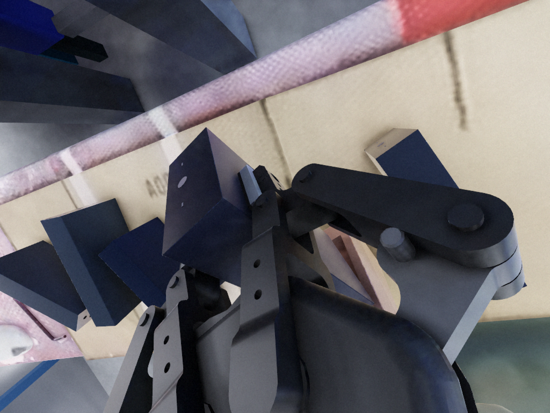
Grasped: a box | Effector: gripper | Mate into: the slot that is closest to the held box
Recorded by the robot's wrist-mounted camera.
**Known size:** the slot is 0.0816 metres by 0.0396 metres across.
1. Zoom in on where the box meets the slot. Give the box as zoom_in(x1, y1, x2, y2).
zoom_in(110, 83, 440, 413)
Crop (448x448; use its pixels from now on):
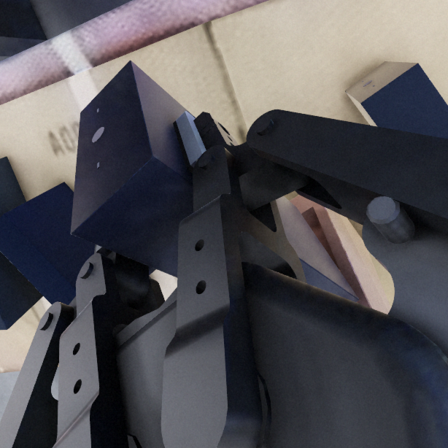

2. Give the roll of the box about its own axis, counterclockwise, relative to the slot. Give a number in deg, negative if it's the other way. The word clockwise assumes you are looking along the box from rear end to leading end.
9.5

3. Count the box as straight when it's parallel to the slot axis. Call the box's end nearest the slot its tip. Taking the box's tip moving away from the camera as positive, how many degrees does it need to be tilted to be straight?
-7.4°

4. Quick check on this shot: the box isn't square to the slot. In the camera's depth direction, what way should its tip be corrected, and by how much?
Toward the camera, 7.4°

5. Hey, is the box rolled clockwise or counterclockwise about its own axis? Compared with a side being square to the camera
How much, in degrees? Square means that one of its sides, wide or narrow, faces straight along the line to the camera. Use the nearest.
23.2 deg clockwise

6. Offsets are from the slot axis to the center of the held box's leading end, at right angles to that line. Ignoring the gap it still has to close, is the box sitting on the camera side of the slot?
Yes

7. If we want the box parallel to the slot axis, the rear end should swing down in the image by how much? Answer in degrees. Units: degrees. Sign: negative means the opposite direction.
-1.7

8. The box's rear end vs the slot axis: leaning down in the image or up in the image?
Down
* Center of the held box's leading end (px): (302, 262)
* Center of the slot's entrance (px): (306, 264)
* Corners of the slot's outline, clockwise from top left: (270, 232), (312, 206), (357, 311), (297, 338)
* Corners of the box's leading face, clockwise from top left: (260, 235), (296, 207), (359, 300), (310, 333)
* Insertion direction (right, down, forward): [0.66, 0.56, 0.51]
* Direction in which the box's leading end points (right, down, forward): [0.61, 0.49, 0.62]
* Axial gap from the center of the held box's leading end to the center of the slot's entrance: 0.7 cm
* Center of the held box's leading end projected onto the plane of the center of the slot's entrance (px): (308, 266)
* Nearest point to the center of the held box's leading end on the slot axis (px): (300, 260)
